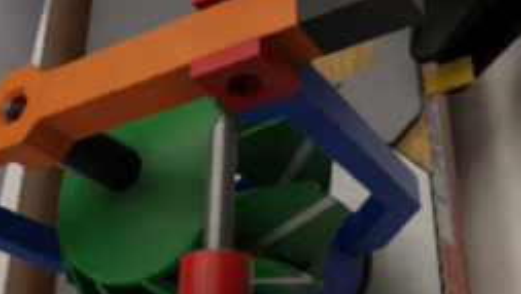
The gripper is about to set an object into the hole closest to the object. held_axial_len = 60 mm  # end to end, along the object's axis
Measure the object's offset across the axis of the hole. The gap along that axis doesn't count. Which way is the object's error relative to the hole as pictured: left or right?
Left

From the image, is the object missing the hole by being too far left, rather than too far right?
Yes

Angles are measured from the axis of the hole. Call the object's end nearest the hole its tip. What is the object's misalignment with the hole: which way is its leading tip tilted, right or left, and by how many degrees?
Right, 2 degrees

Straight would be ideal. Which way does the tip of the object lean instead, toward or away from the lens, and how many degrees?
Toward the lens, 3°

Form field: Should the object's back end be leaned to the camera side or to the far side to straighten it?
The back end should be leaned 3° to the camera side.

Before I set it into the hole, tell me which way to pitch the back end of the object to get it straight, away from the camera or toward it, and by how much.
Toward the camera by 3°
